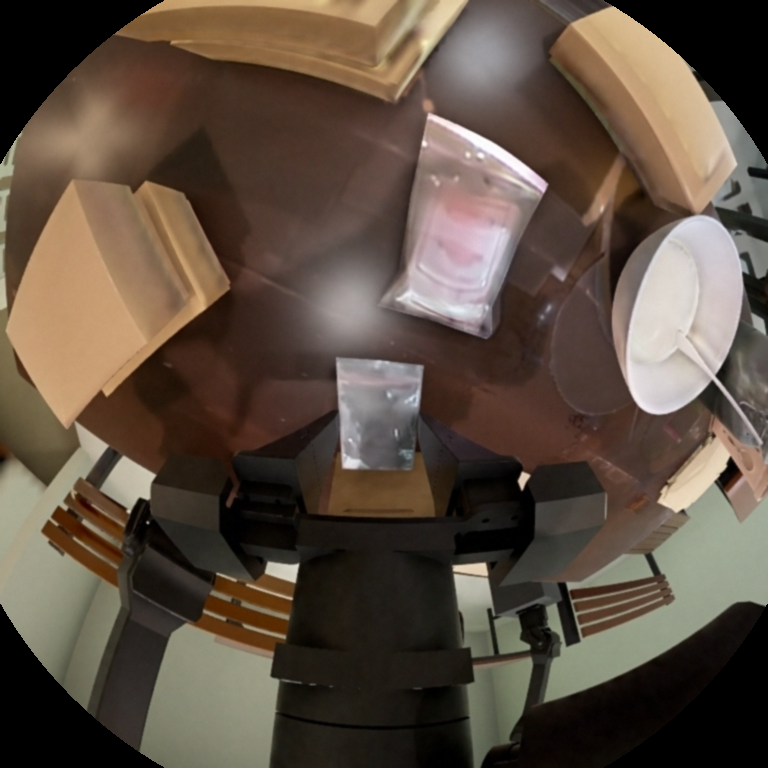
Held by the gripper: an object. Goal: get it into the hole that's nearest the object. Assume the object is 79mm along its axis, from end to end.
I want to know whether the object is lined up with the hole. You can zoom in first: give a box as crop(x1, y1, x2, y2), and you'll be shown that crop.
crop(260, 320, 520, 580)
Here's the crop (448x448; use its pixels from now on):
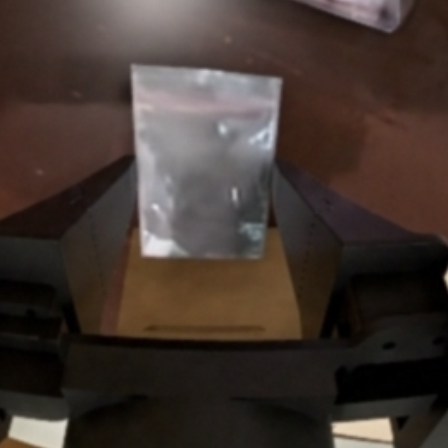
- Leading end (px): (202, 258)
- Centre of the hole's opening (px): (204, 329)
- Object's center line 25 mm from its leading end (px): (202, 206)
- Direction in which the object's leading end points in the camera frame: [-0.01, 0.92, 0.40]
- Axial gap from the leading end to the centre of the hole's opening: 26.0 mm
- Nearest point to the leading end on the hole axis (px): (203, 290)
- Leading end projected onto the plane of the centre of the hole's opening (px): (203, 298)
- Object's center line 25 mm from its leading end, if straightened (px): (200, 211)
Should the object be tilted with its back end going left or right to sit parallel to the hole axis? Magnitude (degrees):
Left, 1.2°
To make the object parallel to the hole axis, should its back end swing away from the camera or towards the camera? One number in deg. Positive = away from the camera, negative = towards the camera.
-7.9
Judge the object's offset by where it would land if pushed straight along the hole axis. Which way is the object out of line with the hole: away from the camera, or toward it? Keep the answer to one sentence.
It is out of line away from the camera.
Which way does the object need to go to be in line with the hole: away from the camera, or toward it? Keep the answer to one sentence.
It needs to go toward the camera.
